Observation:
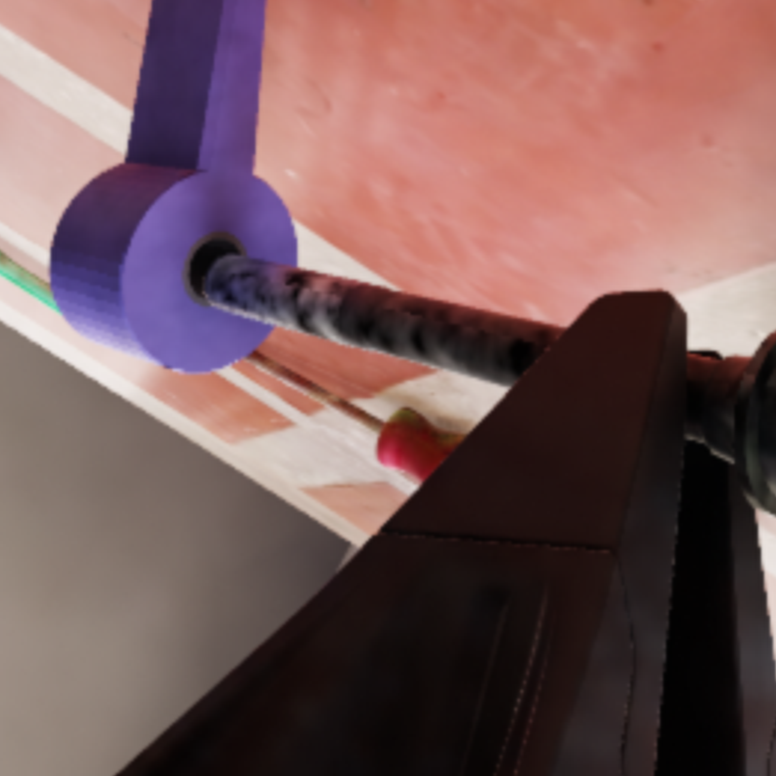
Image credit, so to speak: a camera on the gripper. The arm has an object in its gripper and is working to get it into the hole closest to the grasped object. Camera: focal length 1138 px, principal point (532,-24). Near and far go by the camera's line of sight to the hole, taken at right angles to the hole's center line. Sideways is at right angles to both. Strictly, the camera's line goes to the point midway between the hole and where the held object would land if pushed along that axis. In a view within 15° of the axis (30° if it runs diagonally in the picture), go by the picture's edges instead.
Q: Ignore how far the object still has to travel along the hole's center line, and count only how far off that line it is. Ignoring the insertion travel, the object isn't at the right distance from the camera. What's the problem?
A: It's too far from the camera.

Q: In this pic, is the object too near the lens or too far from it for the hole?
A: Too far

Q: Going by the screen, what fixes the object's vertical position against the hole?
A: Bring it higher

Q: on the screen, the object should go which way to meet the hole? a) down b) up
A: b

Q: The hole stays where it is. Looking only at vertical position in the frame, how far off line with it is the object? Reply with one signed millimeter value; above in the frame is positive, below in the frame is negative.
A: -2 mm
